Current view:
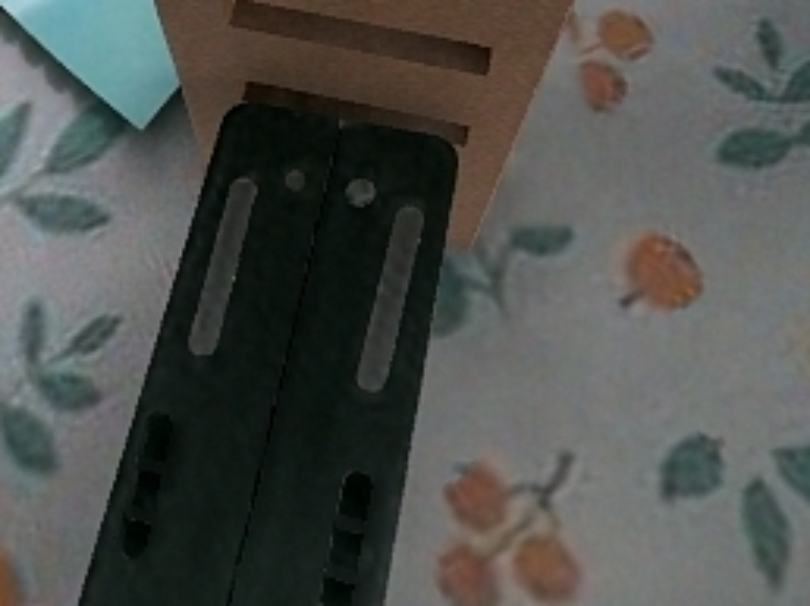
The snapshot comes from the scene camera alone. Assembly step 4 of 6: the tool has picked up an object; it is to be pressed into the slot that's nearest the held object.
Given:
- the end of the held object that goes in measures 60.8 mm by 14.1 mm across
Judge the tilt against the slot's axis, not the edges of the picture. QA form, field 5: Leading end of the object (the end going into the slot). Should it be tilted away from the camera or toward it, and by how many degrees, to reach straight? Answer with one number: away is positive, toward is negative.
-2°
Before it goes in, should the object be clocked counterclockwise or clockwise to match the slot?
clockwise
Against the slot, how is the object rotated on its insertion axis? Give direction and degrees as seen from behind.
Anticlockwise 4°
